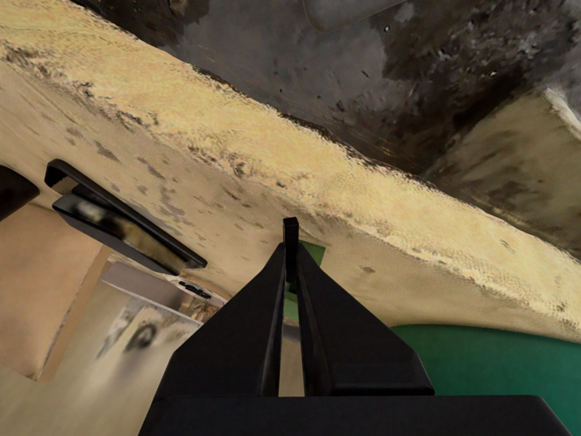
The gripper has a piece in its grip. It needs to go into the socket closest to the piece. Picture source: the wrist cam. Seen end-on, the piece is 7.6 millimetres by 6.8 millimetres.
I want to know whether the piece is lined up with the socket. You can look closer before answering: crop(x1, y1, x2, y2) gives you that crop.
crop(240, 230, 340, 330)
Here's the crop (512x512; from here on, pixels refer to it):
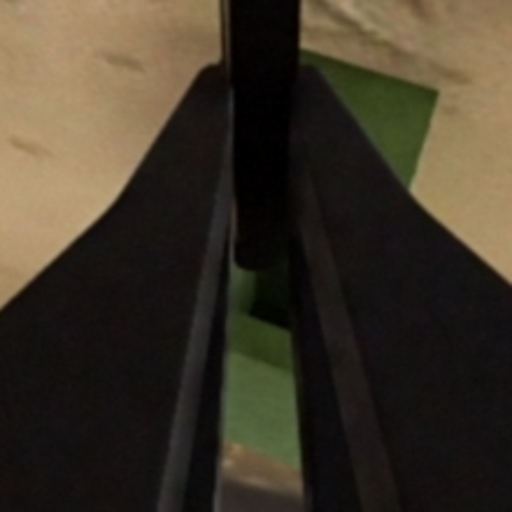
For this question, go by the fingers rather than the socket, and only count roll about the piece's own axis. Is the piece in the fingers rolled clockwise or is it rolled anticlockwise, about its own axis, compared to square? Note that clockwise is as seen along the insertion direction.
Anticlockwise
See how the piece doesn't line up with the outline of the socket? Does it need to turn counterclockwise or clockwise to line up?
clockwise
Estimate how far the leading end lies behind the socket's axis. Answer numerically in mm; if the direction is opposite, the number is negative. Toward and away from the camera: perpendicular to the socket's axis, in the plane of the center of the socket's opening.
-0.4
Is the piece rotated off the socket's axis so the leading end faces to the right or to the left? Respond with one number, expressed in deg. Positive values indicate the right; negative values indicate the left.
+1
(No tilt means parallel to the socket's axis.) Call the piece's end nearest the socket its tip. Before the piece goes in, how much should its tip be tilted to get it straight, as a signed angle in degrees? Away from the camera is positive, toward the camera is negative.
+12°
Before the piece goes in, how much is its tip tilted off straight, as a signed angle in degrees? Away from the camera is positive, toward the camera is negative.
-12°
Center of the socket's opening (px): (284, 281)
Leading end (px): (261, 247)
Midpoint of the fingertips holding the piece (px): (259, 107)
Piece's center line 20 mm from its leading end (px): (260, 139)
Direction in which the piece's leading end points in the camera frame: [0.00, 0.76, 0.65]
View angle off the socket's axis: 20°
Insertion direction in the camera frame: [0.00, 0.61, 0.79]
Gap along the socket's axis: 11.9 mm
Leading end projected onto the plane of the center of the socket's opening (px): (260, 283)
